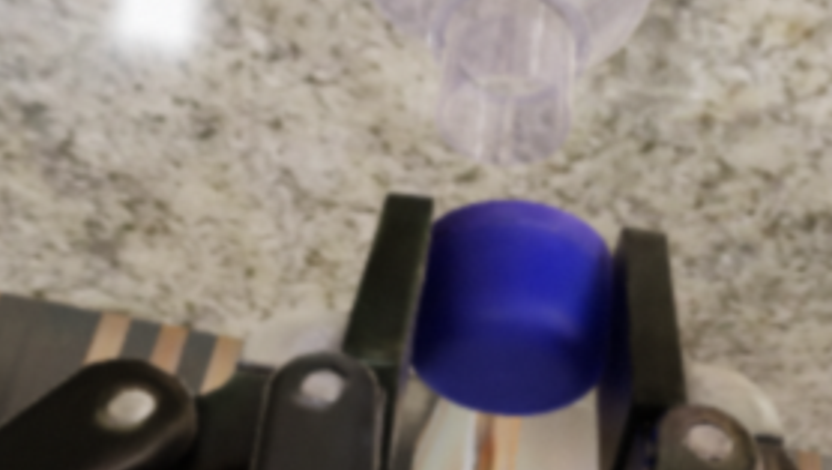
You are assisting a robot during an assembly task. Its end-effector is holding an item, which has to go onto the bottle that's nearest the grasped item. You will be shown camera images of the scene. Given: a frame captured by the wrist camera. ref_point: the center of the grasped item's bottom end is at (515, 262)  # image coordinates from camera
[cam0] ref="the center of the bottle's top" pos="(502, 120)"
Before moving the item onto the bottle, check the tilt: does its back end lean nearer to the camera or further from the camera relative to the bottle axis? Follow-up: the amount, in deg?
nearer, 1°

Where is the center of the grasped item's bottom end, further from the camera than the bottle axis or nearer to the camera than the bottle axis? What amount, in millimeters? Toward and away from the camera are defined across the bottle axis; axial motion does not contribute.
nearer, 2 mm

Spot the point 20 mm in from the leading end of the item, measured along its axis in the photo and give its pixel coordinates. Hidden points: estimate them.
(504, 374)

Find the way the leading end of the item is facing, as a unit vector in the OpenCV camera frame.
[0.08, -0.75, 0.65]

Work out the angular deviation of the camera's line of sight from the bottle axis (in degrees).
45°

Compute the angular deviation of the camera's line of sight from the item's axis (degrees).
53°

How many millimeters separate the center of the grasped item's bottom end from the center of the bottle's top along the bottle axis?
34 mm

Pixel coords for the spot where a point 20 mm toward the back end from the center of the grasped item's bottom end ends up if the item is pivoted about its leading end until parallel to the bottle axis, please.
(506, 375)

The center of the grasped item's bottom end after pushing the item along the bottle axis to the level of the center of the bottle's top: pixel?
(526, 112)
